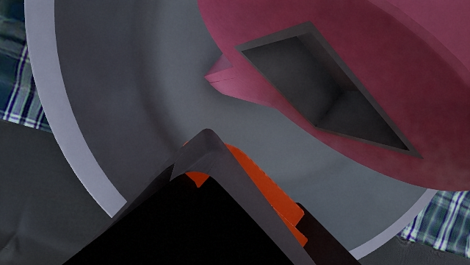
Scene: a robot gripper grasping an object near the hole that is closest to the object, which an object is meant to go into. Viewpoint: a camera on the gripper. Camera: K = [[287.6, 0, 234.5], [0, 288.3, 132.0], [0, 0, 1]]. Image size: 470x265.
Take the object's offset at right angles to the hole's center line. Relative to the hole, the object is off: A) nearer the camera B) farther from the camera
B
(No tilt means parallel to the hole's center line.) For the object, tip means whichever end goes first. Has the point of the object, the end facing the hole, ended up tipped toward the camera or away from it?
Away from it
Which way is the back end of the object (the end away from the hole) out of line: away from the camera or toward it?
Toward it
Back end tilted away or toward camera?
toward
